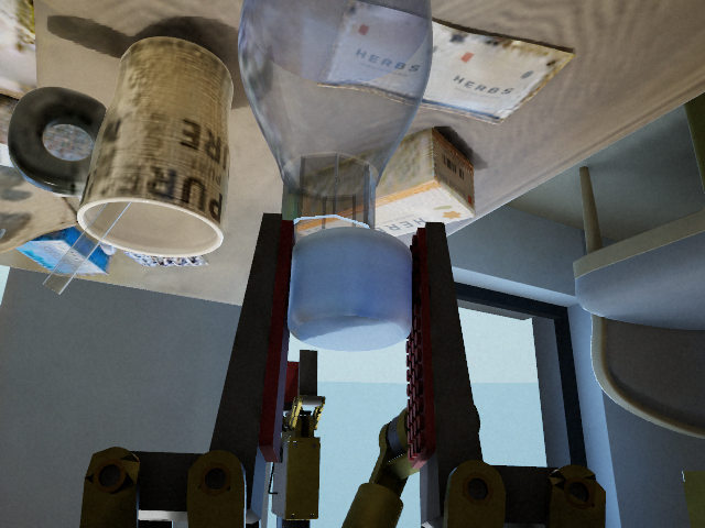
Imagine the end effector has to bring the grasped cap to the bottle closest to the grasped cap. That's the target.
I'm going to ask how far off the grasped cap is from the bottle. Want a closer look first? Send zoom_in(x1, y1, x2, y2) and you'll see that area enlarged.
zoom_in(250, 150, 490, 390)
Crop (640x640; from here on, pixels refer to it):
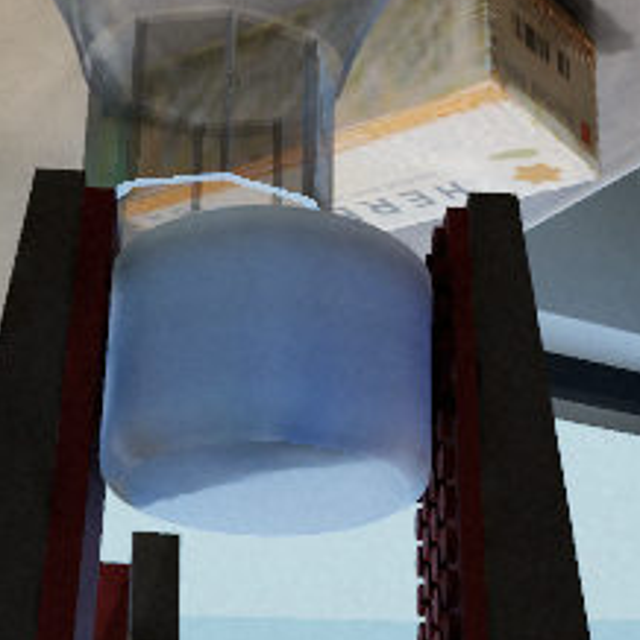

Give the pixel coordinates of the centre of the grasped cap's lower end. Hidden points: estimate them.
[271, 279]

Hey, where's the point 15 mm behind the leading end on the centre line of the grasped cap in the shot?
[266, 418]

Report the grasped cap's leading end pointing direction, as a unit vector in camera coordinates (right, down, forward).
[0.03, -0.89, 0.45]

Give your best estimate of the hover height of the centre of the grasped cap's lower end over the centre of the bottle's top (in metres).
0.0074 m

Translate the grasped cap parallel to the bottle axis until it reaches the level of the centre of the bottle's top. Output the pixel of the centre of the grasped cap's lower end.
[272, 212]

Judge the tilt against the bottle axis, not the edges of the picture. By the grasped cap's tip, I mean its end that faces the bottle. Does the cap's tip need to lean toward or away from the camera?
It needs to lean toward the camera.

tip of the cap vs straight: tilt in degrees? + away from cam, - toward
+5°

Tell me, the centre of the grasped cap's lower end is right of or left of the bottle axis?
right

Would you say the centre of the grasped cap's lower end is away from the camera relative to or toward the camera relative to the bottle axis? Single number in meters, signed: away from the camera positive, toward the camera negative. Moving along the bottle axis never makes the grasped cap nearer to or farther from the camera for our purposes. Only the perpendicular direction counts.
-0.0044
